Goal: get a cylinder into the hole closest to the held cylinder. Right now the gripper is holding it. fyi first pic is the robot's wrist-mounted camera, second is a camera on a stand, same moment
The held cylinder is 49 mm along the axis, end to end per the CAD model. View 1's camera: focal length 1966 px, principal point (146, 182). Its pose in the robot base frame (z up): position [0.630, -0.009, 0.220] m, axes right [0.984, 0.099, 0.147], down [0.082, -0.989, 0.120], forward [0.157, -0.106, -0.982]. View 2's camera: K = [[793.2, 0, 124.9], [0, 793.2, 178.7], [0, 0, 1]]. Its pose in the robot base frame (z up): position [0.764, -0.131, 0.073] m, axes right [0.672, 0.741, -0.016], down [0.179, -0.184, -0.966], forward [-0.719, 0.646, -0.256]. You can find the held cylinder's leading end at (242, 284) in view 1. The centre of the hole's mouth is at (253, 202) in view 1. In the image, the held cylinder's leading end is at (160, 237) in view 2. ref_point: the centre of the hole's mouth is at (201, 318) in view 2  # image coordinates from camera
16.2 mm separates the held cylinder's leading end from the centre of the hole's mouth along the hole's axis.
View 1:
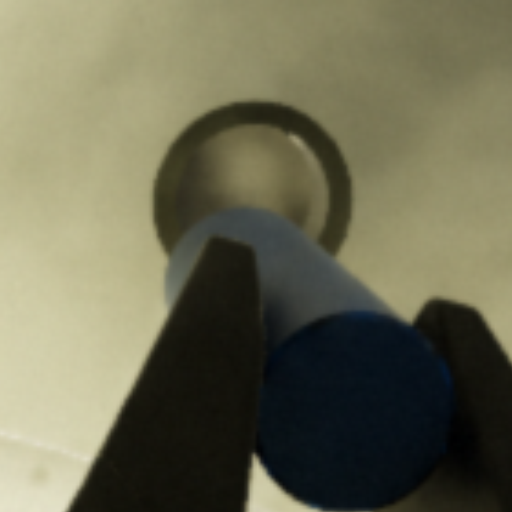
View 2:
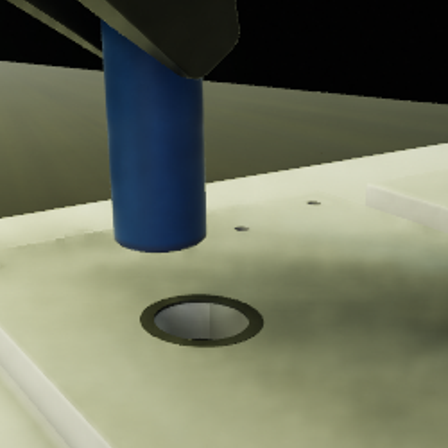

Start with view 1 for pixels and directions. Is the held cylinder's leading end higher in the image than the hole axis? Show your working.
Leading end at (242, 284), hole at (253, 202)
Gap along the axis ≈ 16.2 mm
Pushed straight in, it lands at (213, 258)
Its miss has a component of 55.5 px toward the bottom of the picture
Scale that way ≈ 9.07 px/mm
Offset = 55.5 / 9.07 = 6.1 mm
So: no
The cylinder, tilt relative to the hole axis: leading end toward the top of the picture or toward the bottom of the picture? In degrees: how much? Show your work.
Leading end at (242, 284)
30 mm back along its center line: (303, 355)
If it were straight, that would be at (309, 343)
The difference has a component of 11.5 px toward the bottom of the picture
At about 11.41 px/mm, that's 11.5 / 11.41 = 1.0 mm
Its tail end leans asin(1.0 / 30) = 2° that way, so its leading end points toward the top of the picture
So: up, 2°
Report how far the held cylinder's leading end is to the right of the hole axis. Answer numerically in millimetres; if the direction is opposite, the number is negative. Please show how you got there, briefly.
Leading end at (242, 284), hole at (253, 202)
Gap along the axis ≈ 16.2 mm
Pushed straight in, it lands at (213, 258)
Its miss has a component of 39.8 px to the left
Scale that way ≈ 9.01 px/mm
Offset = 39.8 / 9.01 = 4.4 mm
So: -4.4
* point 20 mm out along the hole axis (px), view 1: (293, 228)
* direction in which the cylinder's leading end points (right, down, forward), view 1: [-0.13, -0.15, 0.98]
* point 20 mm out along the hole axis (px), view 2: (202, 212)
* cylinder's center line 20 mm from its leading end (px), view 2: (155, 124)
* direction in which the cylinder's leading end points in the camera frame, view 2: [0.05, 0.96, 0.27]
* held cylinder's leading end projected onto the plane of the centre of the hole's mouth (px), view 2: (160, 323)
